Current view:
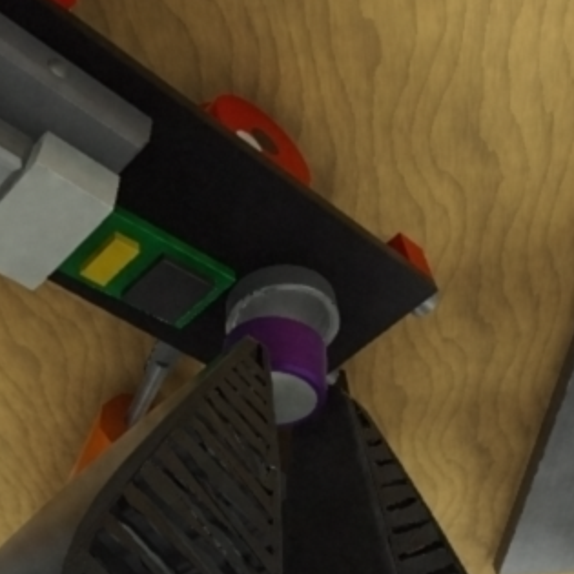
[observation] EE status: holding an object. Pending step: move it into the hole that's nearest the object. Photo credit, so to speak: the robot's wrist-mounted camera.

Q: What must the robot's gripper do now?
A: Tilt the object's rear end 8° to the right and 4° nearer to the camera, pivoting on its leading end. Move the object 2.0 mm to the right and 11.4 mm further from the camera. Then guide it straight in.
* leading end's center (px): (274, 347)
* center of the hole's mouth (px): (283, 326)
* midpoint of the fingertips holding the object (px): (279, 373)
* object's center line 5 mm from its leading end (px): (273, 372)
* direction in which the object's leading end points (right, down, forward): [0.04, -0.58, 0.81]
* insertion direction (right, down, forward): [-0.09, -0.52, 0.85]
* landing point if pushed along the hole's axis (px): (268, 286)
